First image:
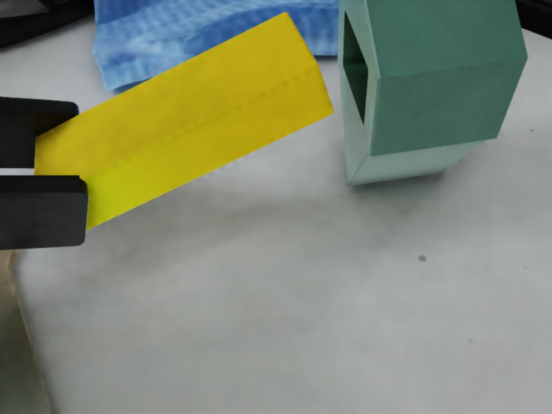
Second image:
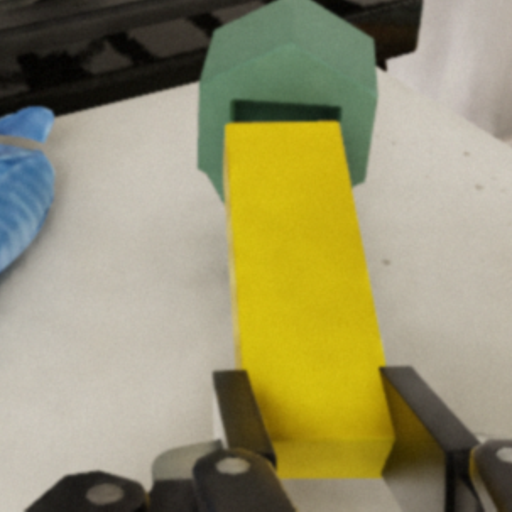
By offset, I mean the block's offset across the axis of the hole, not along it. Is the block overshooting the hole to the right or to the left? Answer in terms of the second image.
left

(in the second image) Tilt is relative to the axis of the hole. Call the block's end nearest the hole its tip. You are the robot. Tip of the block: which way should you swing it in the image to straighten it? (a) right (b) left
a

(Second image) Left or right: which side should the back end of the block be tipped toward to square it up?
Left

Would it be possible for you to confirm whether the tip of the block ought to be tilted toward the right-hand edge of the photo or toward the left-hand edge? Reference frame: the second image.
It ought to be tilted toward the right-hand edge.

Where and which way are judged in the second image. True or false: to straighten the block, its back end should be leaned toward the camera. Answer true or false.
true

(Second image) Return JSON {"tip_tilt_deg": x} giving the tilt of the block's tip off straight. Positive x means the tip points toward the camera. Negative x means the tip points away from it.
{"tip_tilt_deg": 15}

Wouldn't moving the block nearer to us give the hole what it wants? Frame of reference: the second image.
No
